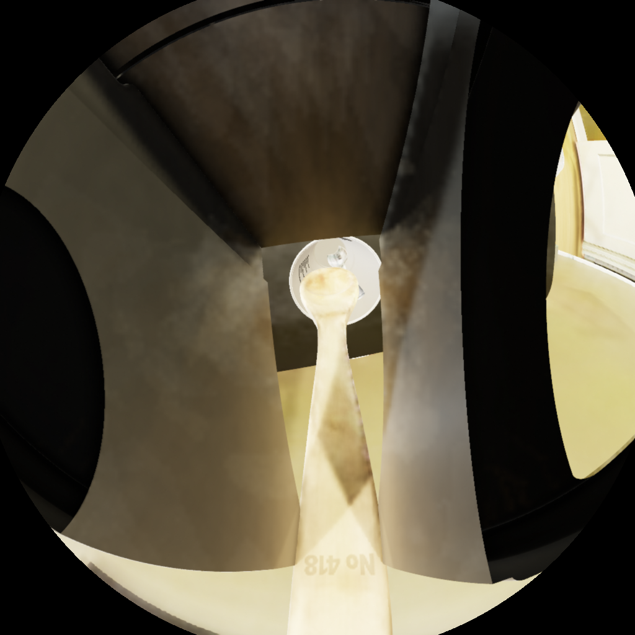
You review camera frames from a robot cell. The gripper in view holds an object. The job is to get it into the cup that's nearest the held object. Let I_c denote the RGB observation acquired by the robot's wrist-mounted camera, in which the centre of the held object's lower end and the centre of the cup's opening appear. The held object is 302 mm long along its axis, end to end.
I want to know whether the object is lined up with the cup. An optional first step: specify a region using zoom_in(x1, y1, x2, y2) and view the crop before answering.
zoom_in(240, 150, 450, 360)
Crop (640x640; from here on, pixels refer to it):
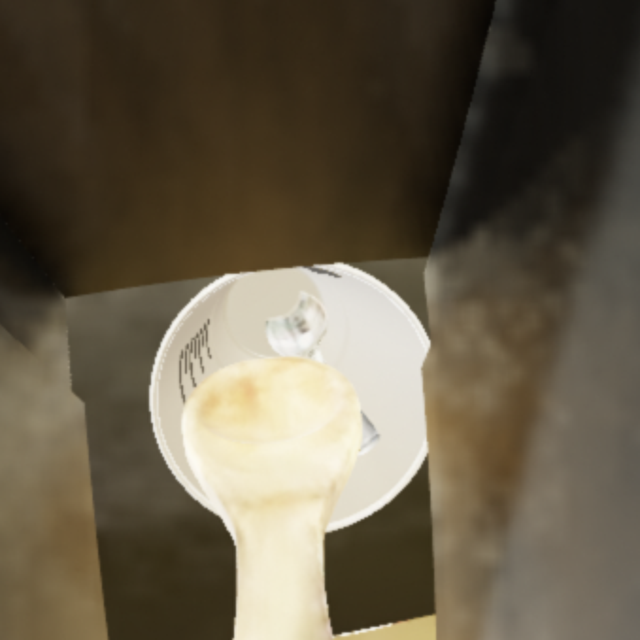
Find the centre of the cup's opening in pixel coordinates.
(297, 405)
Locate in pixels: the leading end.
(266, 366)
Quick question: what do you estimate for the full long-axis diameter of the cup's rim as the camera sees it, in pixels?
279
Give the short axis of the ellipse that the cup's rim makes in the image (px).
264
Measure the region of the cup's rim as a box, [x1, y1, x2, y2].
[156, 265, 435, 531]
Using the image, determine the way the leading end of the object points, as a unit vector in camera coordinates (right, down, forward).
[0.02, -0.46, 0.89]
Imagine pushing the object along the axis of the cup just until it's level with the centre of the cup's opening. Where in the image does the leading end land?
(265, 360)
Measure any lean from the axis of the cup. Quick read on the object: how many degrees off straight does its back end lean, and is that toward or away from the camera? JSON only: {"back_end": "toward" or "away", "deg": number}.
{"back_end": "away", "deg": 2}
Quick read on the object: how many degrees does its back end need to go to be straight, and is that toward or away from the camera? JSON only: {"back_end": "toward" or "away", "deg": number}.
{"back_end": "toward", "deg": 2}
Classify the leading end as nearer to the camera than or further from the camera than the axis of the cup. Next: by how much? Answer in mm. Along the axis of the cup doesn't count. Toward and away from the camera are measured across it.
17.4 mm nearer
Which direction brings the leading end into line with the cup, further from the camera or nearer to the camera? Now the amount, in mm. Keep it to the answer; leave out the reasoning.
17.4 mm further
